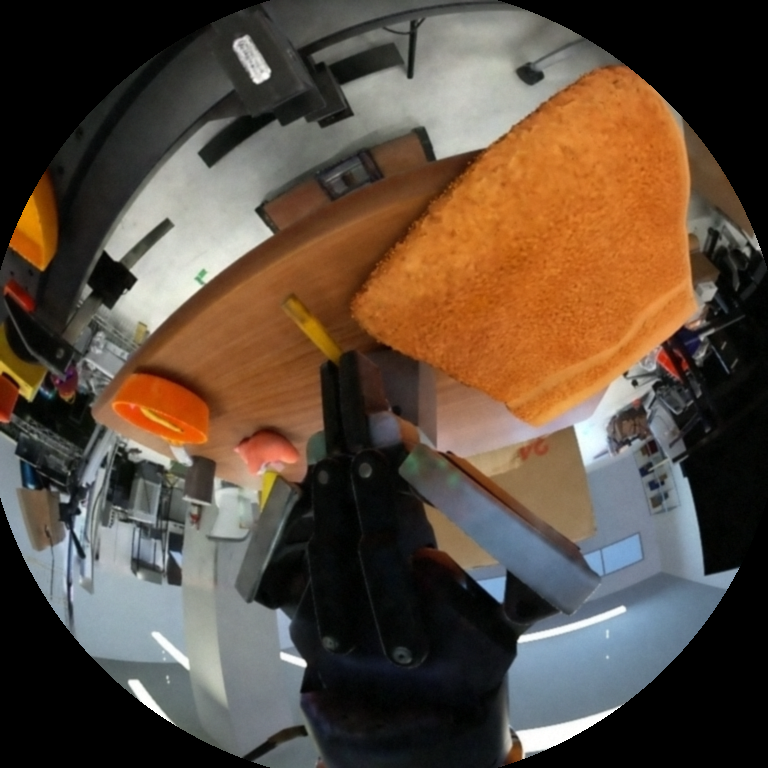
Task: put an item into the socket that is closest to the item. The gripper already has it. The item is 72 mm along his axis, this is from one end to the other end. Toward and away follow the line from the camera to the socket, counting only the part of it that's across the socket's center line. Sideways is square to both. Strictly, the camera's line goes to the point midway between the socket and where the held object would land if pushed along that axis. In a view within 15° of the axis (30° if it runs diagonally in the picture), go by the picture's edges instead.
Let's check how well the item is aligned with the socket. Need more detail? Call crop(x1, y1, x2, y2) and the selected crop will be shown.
crop(350, 360, 450, 460)
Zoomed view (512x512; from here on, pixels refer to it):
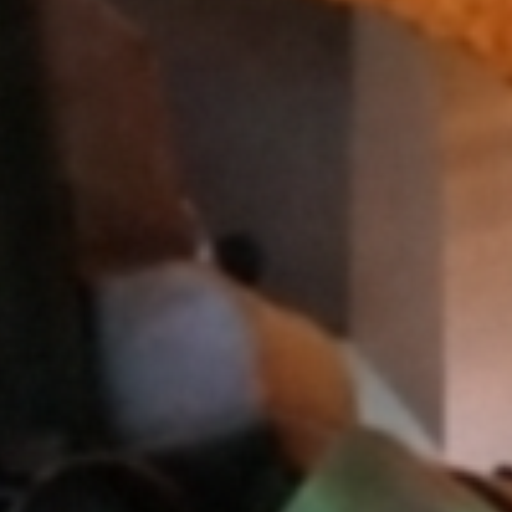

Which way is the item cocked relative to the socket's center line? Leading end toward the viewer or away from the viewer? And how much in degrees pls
Can't tell exactly from this view: probably between 23 degrees toward and 12 degrees away. I'd look again from closer, or from another side.

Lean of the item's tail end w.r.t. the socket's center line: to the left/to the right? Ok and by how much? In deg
Unclear from this view: somewhere between 15 degrees left and 20 degrees right. A closer look or another angle would help.

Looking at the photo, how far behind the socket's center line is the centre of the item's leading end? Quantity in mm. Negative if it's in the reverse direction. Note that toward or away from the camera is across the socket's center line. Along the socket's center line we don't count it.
-3.0

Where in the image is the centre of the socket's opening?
[231, 265]

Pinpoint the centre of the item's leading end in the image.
[205, 266]

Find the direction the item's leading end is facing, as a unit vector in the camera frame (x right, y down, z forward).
[0.49, 0.57, 0.66]

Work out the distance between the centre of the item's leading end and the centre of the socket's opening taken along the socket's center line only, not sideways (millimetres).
7.4

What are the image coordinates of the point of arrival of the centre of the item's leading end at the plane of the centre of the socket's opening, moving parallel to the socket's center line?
[234, 298]

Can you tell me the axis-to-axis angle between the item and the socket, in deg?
10
